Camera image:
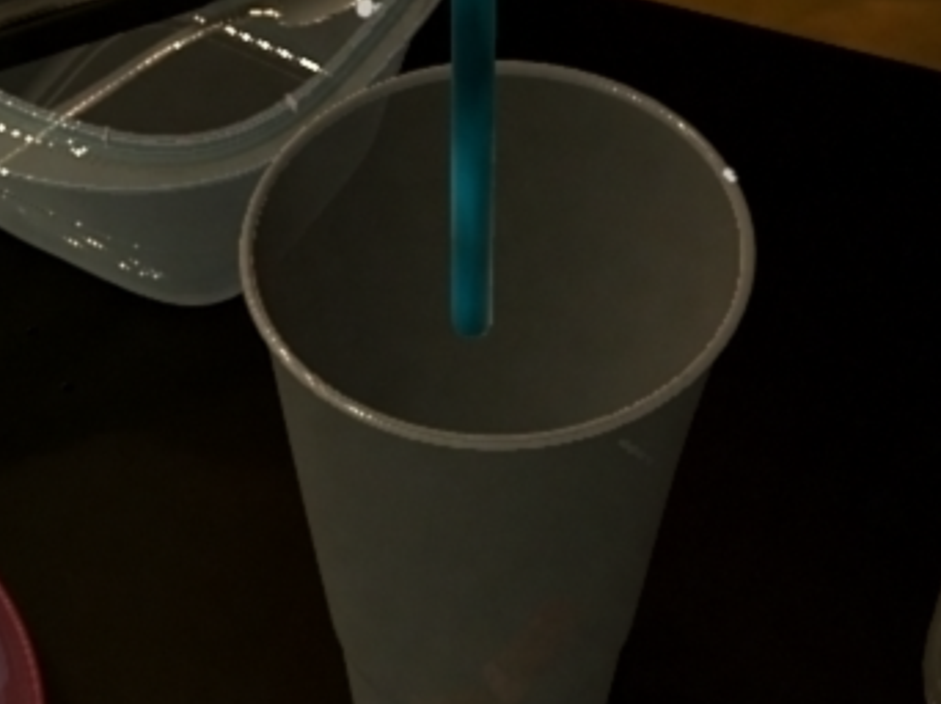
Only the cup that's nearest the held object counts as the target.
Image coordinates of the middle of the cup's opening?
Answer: x=496, y=242
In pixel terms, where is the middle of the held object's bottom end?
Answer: x=472, y=325
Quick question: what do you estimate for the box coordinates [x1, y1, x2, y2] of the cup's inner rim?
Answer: [252, 67, 741, 434]
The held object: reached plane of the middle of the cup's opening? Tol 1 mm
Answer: yes
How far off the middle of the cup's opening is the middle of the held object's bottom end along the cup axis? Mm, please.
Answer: 0 mm
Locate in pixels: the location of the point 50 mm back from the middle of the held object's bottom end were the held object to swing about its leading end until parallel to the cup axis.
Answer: x=476, y=134
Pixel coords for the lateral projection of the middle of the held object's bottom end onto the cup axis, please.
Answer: x=496, y=240
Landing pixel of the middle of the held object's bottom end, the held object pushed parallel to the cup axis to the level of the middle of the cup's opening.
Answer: x=472, y=327
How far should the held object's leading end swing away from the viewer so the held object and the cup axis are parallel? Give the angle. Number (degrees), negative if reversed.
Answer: 0.5
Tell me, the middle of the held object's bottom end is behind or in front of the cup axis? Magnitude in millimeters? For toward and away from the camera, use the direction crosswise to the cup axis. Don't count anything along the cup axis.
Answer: in front, 21 mm
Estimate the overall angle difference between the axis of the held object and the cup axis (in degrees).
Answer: 0.8°
